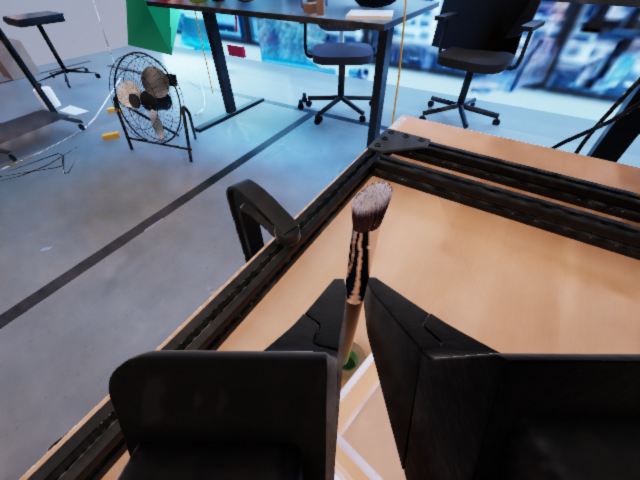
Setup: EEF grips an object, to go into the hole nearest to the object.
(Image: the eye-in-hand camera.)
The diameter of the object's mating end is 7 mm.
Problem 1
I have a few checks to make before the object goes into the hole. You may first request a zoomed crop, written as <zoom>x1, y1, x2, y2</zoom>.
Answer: <zoom>300, 320, 400, 420</zoom>
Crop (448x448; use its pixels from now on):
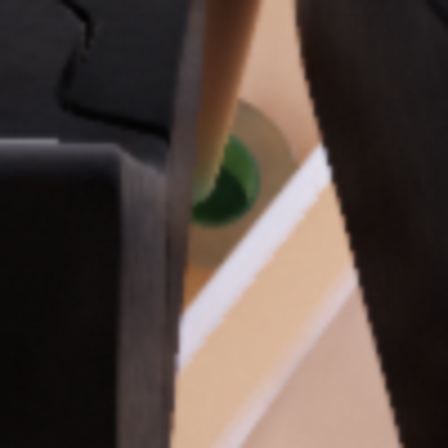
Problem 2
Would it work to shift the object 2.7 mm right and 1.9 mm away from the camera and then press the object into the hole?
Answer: No. Swing the object's back end 5.8 degrees away from the camera, pivoting on its bottom. Then make that move, and slide it straight in.
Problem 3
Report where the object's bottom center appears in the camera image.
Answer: [189, 181]
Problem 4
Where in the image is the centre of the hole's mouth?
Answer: [209, 176]
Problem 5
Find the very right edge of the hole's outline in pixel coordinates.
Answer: [254, 183]
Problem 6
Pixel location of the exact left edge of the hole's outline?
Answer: [165, 169]
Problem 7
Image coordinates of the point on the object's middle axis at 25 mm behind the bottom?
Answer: [200, 120]
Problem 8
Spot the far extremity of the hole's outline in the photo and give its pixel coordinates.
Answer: [214, 133]
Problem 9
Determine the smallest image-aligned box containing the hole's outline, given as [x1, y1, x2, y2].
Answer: [165, 132, 254, 222]
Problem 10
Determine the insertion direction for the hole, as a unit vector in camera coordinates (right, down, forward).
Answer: [0.02, 0.70, 0.72]
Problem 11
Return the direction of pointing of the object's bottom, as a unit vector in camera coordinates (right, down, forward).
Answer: [0.00, 0.62, 0.78]
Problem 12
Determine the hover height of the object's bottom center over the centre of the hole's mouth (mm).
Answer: 1.8
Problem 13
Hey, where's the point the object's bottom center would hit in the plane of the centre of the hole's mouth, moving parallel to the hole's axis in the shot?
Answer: [188, 186]
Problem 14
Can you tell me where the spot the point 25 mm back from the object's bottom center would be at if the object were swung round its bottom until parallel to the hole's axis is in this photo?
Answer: [197, 99]
